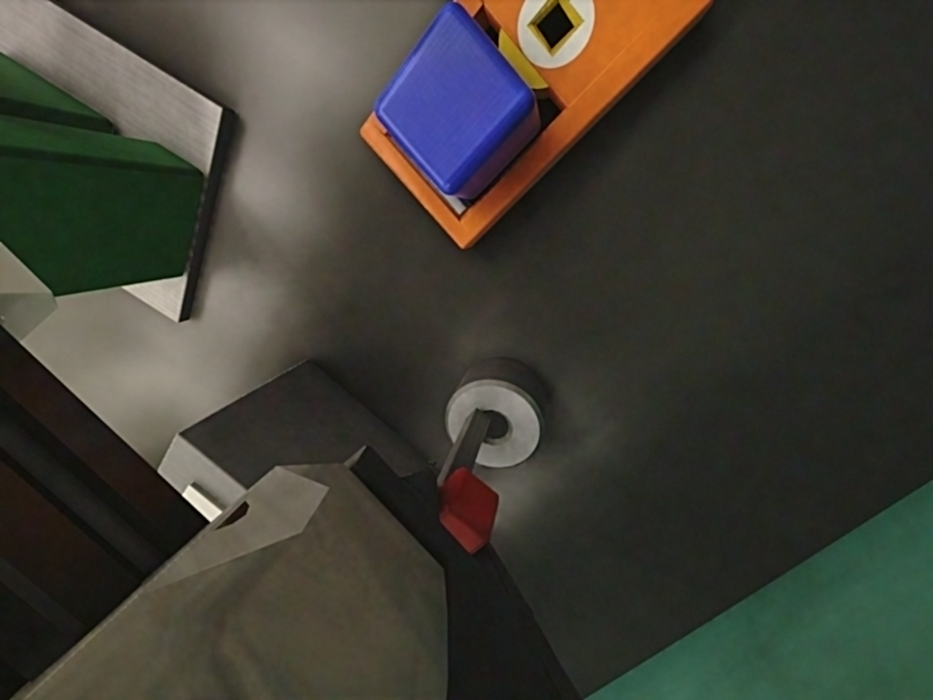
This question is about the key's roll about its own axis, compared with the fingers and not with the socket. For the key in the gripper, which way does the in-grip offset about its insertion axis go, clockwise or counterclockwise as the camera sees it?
counterclockwise
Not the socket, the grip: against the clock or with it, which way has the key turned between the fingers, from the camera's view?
against
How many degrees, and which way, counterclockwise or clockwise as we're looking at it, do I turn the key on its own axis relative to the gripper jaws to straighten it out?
12.3 degrees clockwise
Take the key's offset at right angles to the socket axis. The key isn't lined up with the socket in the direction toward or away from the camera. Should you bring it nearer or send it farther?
Farther
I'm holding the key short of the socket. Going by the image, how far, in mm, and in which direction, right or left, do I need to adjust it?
7.1 mm, right
